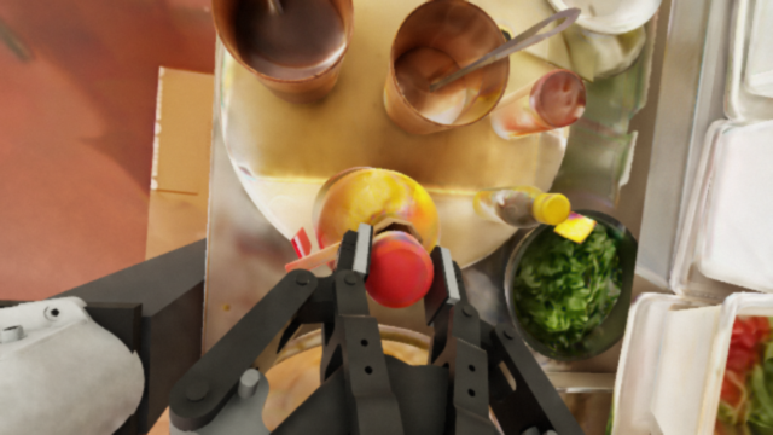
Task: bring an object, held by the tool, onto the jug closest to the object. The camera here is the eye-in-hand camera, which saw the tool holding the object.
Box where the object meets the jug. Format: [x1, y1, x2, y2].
[320, 180, 450, 310]
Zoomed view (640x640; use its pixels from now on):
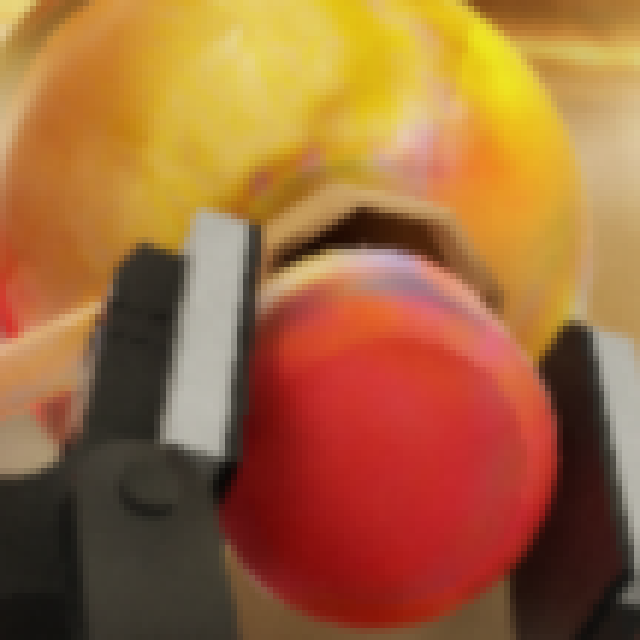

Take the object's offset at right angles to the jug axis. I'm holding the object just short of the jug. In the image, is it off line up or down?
down

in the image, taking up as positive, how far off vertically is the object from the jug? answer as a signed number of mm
-8 mm

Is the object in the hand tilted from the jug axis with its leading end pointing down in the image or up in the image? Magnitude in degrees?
up, 7°

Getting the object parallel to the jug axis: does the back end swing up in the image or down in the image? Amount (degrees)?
up, 7°

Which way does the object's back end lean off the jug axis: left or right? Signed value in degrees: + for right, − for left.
-2

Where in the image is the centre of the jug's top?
[380, 323]

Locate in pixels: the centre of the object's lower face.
[357, 401]

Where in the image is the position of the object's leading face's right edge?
[513, 397]

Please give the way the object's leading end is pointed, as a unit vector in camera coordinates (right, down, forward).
[-0.13, -0.20, 0.97]

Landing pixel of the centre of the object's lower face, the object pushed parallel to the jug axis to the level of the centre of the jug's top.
[349, 392]

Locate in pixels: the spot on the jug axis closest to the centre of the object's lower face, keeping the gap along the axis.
[389, 330]
